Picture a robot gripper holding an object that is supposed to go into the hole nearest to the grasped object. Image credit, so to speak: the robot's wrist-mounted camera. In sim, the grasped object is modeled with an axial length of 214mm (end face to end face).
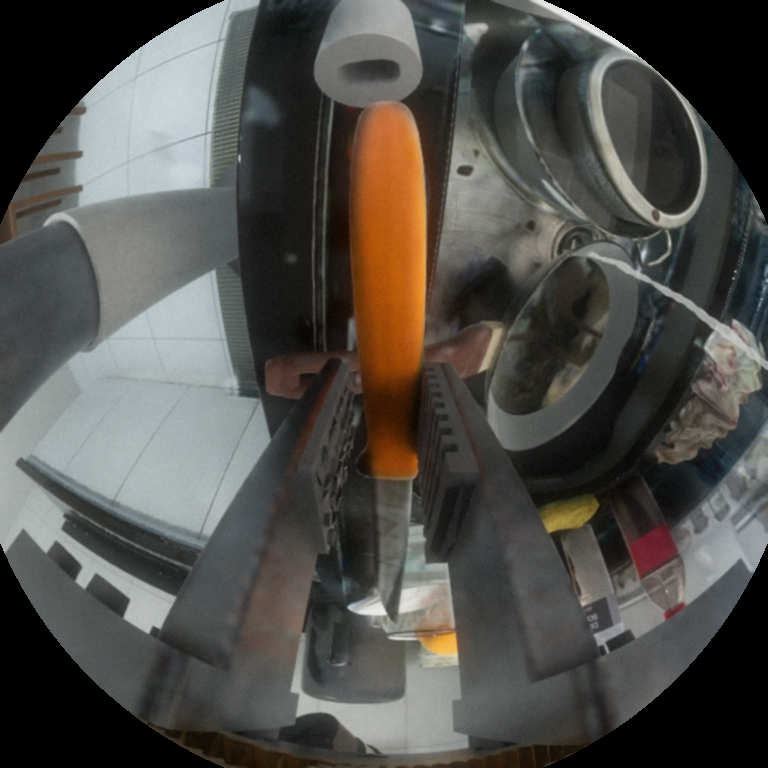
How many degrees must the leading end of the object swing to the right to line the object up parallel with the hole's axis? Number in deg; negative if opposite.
+1

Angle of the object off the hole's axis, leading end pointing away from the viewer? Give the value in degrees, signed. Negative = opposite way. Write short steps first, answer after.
If it were straight, the object would be seen about 38° from end-on
It's seen about 55° from end-on
Its tail end leans 55 - 38 = 17° away from the viewer, so its leading end points toward the viewer
So: -17

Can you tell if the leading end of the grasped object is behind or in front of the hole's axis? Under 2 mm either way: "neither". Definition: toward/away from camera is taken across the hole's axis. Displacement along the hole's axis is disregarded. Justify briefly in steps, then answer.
Leading end at x=385, y=106, hole at x=368, y=73
Gap along the axis ≈ 17.5 mm
Pushed straight in, it lands at x=385, y=73
Its miss has a component of 0.2 px away from the viewer
Scale that way ≈ 2.54 px/mm
Offset = 0.2 / 2.54 = 0.1 mm
So: neither

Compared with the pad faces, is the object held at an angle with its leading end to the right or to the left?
Left

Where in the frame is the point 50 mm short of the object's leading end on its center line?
x=390, y=294

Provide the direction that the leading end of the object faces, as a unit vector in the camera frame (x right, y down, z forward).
[-0.02, -0.94, -0.34]
